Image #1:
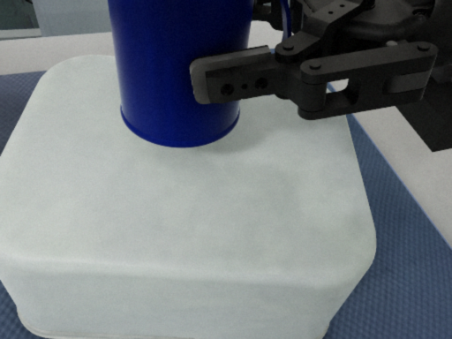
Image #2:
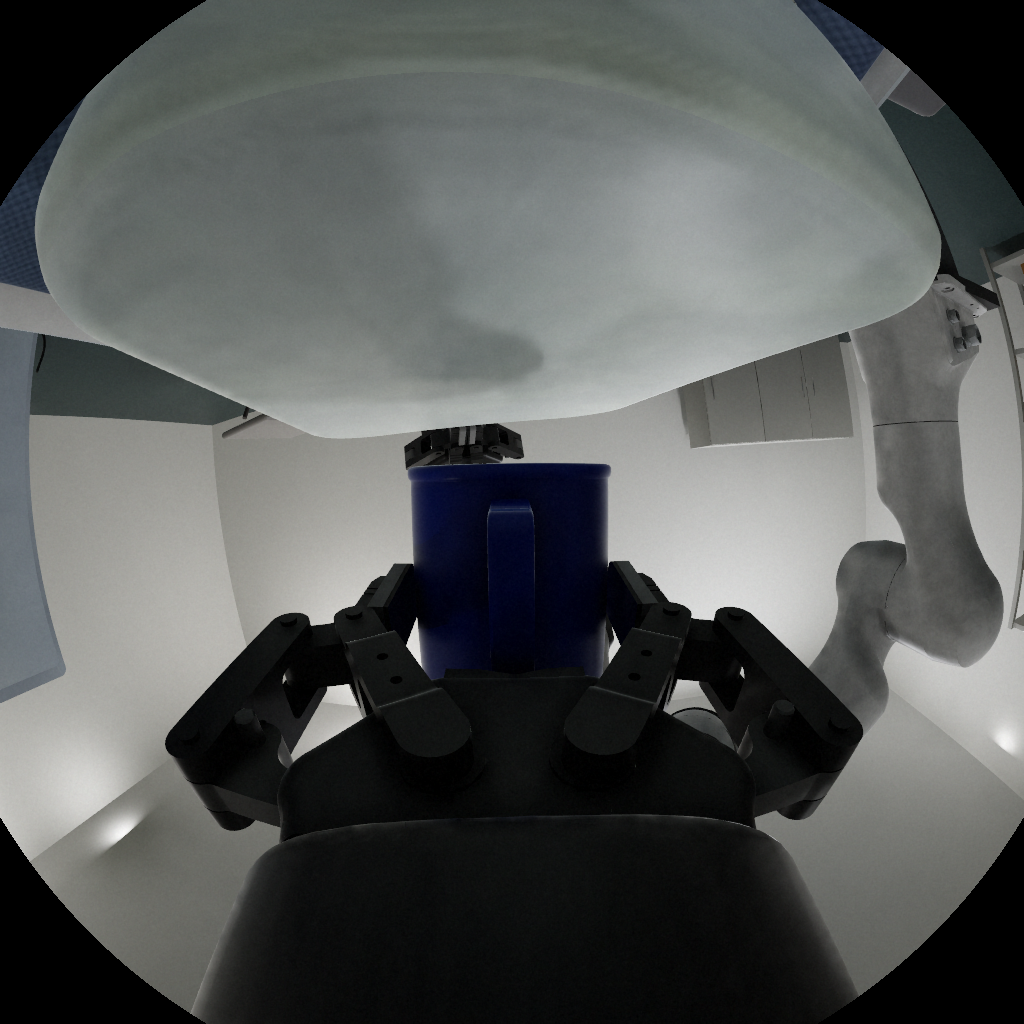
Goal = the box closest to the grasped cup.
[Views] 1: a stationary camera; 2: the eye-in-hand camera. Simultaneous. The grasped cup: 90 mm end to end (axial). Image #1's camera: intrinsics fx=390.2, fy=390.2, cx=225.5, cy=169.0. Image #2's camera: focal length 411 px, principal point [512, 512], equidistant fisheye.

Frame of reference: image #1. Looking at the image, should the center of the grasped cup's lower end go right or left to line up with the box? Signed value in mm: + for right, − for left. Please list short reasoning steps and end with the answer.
Leading end at [181, 109], box at [191, 142]
Gap along the axis ≈ 29.3 mm
Pushed straight on, it lands at [180, 141]
Its miss has a component of 11.2 px left
Scale that way ≈ 1.48 px/mm
Offset = 11.2 / 1.48 = 7.6 mm
=> 7.6
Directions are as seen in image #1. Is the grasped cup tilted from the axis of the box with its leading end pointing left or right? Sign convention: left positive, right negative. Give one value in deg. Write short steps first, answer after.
Leading end at [181, 109]
50 mm back along its center line: [181, 33]
If it were straight, that would be at [183, 37]
The difference has a component of 2.1 px left
At about 1.91 px/mm, that's 2.1 / 1.91 = 1.1 mm
Its back end leans asin(1.1 / 50) = 1° that way, so its leading end points right
=> -1
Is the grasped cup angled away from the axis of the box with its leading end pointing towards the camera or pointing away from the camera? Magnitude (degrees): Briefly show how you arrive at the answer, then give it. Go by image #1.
If it were straight, the grasped cup would be seen about 48° from end-on
It's seen about 53° from end-on
Its back end leans 53 - 48 = 5° away from the camera, so its leading end points towards the camera
=> 5° towards
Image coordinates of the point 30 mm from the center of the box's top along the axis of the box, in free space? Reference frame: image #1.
[193, 109]
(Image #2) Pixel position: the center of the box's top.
[503, 381]
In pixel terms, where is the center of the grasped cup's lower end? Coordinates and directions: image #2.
[509, 465]
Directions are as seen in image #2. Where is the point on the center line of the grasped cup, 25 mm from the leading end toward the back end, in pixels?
[510, 533]
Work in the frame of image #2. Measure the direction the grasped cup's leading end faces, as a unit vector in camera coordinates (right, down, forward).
[-0.01, -1.00, -0.10]
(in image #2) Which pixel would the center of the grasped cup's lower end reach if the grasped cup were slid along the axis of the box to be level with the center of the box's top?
[500, 386]
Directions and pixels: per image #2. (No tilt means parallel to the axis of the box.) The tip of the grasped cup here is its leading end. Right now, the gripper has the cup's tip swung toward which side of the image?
Right
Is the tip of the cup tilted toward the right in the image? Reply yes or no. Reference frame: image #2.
yes
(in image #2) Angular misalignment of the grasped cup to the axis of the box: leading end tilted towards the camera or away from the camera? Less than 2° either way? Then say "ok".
ok
